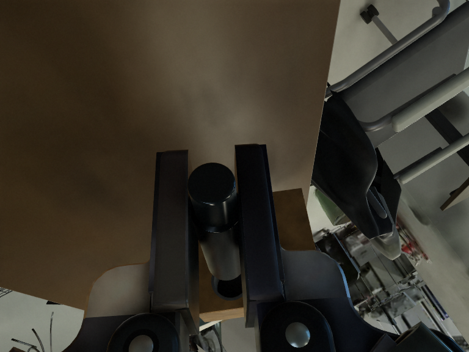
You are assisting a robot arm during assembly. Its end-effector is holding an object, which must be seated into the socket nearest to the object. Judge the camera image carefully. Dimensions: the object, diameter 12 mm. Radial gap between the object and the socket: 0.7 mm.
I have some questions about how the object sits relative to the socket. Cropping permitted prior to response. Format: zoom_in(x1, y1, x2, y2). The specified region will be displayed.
zoom_in(160, 200, 280, 320)
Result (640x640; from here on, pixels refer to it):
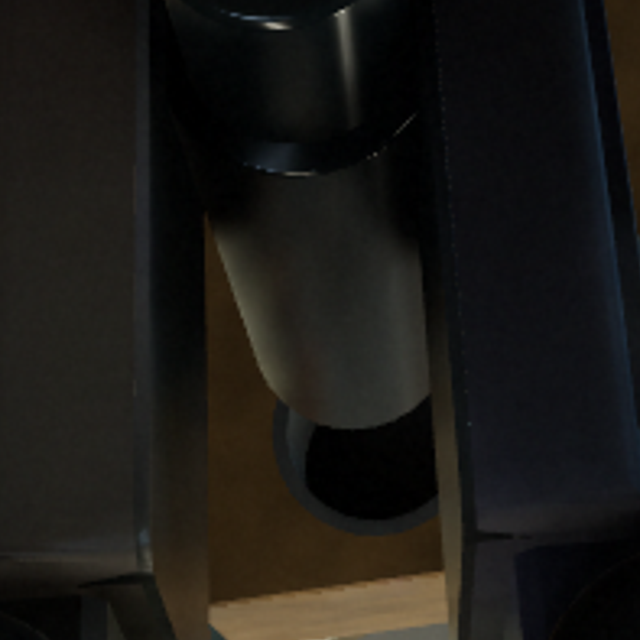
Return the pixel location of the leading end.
(353, 330)
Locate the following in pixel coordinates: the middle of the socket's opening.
(375, 428)
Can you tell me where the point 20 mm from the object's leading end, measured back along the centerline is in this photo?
(332, 218)
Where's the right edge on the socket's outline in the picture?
(465, 426)
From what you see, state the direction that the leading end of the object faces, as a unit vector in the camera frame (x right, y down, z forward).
[0.04, 0.48, 0.88]
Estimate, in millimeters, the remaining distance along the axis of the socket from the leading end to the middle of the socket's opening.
Unclear when looking along the axis: probably 27 to 44 mm. A side view would settle it.
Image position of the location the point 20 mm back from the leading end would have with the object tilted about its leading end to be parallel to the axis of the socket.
(323, 228)
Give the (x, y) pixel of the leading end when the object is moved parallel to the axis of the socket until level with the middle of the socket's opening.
(390, 453)
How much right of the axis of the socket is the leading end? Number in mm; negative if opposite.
1.1
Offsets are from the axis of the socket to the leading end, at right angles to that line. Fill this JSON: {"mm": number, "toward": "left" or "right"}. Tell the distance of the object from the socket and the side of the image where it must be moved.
{"mm": 1.1, "toward": "left"}
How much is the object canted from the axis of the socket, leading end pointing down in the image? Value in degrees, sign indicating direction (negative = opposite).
1
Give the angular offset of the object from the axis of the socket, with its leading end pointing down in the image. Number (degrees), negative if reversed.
1
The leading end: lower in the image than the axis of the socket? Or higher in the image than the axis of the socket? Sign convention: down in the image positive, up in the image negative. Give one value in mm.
1.9
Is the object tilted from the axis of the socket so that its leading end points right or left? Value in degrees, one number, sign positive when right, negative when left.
-1
